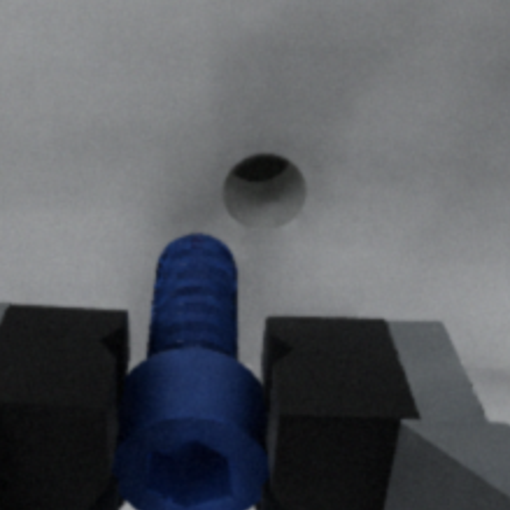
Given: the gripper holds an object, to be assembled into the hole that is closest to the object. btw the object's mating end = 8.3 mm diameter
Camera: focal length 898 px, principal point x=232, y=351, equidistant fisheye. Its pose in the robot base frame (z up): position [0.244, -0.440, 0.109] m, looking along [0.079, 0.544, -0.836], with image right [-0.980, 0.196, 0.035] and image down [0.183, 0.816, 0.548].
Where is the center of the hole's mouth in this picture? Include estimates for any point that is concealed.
x=264, y=193
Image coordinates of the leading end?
x=197, y=267
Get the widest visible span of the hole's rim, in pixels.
82 px
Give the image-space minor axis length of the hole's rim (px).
75 px
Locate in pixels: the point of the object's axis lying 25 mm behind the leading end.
x=192, y=442
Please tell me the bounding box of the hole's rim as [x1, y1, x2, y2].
[223, 155, 305, 230]
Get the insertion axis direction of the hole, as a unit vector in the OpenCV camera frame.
[-0.03, -0.55, 0.84]
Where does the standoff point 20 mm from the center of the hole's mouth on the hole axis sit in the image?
x=279, y=282
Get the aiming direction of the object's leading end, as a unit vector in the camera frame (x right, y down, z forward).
[-0.01, -0.64, 0.77]
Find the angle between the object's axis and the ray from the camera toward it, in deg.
34°
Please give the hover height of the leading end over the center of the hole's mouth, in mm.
8.4 mm
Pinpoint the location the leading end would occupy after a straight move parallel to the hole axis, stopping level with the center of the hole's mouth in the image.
x=197, y=232
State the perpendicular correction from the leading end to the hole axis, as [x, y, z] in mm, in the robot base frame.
[-8.1, -3.0, 0.0]
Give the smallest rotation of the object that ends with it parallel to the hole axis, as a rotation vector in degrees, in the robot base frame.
[6, -2, 0]
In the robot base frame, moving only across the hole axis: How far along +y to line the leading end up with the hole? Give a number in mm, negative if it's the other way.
-3.0
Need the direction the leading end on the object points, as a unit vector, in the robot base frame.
[-0.04, -0.10, -0.99]
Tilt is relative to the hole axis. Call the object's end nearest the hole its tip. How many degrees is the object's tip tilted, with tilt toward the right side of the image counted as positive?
2°
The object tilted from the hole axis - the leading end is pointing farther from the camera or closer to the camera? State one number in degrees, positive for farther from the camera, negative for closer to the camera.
-6
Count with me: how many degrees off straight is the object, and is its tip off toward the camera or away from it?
6 degrees, toward the camera.
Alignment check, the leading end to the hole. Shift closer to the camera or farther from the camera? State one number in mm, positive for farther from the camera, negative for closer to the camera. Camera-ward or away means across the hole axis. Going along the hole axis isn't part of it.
-4.0
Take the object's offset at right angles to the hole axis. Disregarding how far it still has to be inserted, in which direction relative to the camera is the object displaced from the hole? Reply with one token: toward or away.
away
